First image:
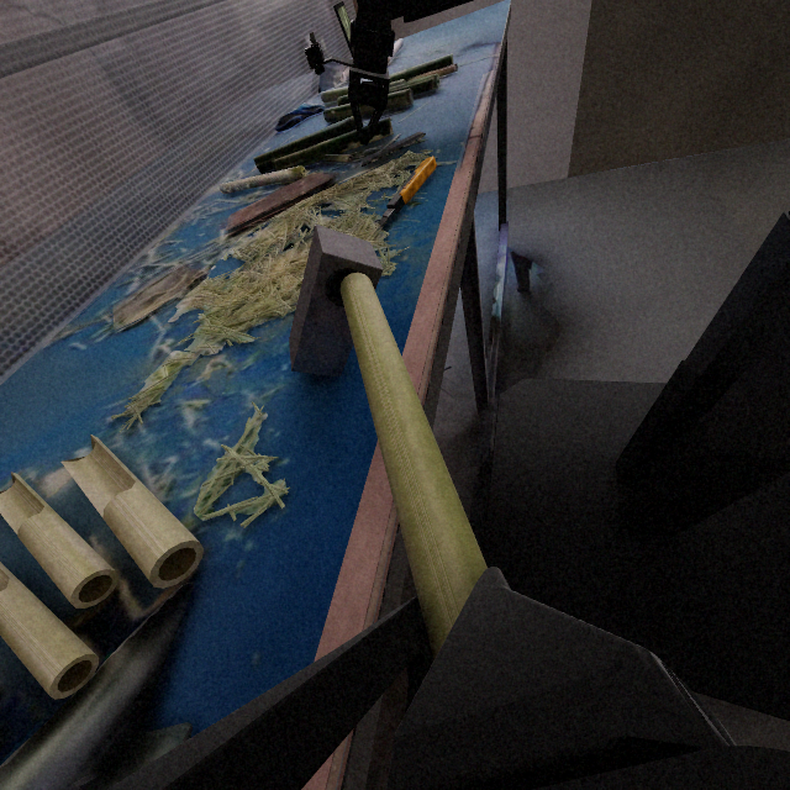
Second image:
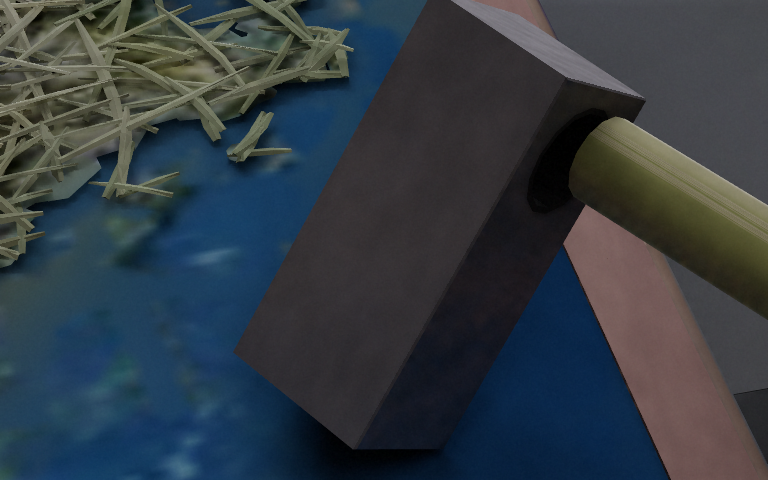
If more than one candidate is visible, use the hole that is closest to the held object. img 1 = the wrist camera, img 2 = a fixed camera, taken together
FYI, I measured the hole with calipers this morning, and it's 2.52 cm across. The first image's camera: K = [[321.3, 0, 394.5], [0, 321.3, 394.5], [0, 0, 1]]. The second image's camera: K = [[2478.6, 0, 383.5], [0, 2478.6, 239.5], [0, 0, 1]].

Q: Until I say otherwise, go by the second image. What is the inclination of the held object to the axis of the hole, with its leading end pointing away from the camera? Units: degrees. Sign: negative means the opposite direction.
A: +3
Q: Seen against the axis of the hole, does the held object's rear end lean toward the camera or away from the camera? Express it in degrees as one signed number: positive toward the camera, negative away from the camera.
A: +3
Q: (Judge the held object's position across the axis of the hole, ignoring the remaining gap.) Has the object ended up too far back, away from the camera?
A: Yes
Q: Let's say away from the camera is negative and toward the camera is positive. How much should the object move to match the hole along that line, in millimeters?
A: +4 mm
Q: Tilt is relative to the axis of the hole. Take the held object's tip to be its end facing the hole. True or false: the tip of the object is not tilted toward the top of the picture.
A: True
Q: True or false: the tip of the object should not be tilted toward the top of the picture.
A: False
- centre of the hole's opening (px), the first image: x=346, y=288
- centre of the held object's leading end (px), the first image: x=356, y=288
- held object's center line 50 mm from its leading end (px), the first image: x=370, y=331
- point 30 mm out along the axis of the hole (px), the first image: x=354, y=314
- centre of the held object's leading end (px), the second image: x=599, y=157
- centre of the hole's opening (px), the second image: x=568, y=161
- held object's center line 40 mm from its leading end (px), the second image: x=733, y=241
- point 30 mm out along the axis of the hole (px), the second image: x=667, y=229
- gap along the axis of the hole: 4 mm
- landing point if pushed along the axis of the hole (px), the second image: x=587, y=149
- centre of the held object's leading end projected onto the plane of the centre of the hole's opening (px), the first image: x=355, y=285
